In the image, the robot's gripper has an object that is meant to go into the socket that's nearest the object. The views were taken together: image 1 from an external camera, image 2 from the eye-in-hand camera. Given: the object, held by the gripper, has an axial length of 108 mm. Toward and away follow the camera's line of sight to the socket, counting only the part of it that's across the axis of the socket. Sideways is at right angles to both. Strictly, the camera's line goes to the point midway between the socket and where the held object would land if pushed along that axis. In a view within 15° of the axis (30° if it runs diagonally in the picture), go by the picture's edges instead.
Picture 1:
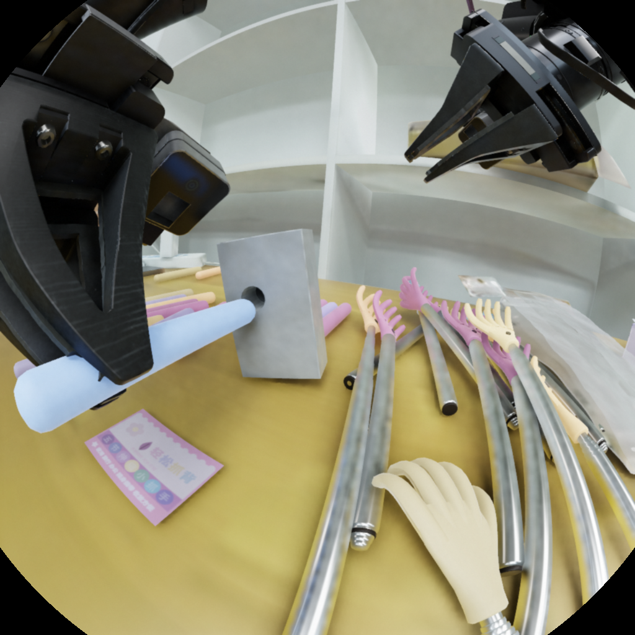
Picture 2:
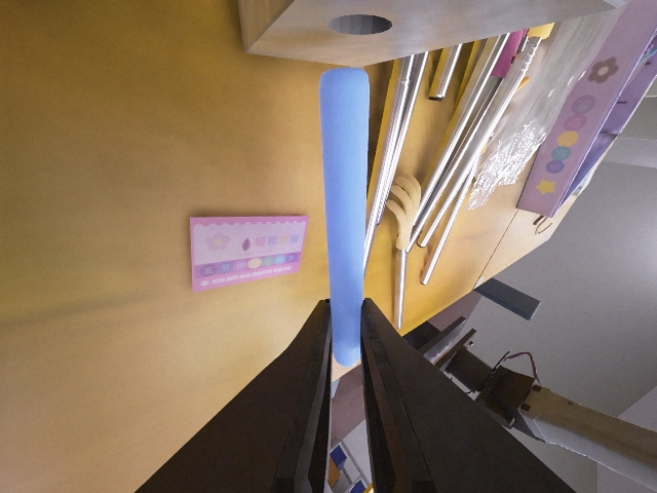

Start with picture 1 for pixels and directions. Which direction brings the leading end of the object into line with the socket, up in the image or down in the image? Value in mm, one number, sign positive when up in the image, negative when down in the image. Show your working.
Leading end at (245, 310), socket at (252, 298)
Gap along the axis ≈ 7.7 mm
Pushed straight in, it lands at (252, 306)
Its miss has a component of 6.3 px down in the image
Scale that way ≈ 1.93 px/mm
Offset = 6.3 / 1.93 = 3.3 mm
=> 3.3

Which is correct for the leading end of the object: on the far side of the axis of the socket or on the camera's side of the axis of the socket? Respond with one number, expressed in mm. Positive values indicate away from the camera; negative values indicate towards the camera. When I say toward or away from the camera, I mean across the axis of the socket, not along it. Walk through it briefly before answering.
Picture 1: leading end at (245, 310), socket at (252, 298)
Picture 2: leading end at (343, 72), socket at (360, 25)
Let g be the gap along the axis, d the offset away from picture 1's camera, and s the offset downward in picture 1
s ≈ 3.3 mm
In picture 1 it looks 6.0 mm out along the axis: 0.48 g + 0.87 d - 0.02 s = 6.0
In picture 2 it looks 8.2 mm out along the axis: 0.97 g - 0.04 d + 0.22 s = 8.2
Solving: g = 7.8 mm, d = 2.7 mm
=> 2.7

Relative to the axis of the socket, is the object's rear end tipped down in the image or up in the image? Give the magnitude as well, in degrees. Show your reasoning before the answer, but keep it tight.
Leading end at (245, 310)
50 mm back along its center line: (182, 336)
If it were straight, that would be at (182, 351)
The difference has a component of 12.5 px up in the image
At about 2.98 px/mm, that's 12.5 / 2.98 = 4.2 mm
Its rear end leans asin(4.2 / 50) = 5° that way, so its leading end points down in the image
=> 5 degrees up

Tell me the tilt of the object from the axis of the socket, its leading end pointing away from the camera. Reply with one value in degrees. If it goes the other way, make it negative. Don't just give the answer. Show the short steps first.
If it were straight, the object would be seen about 32° from end-on
It's seen about 28° from end-on
Its rear end leans 32 - 28 = 4° towards the camera, so its leading end points away from the camera
=> 4

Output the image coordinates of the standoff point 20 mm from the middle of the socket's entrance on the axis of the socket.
(234, 309)

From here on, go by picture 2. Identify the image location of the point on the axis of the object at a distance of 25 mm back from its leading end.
(344, 177)

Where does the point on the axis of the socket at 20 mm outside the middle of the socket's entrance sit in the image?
(351, 130)

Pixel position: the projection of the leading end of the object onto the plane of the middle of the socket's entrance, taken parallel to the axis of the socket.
(345, 29)
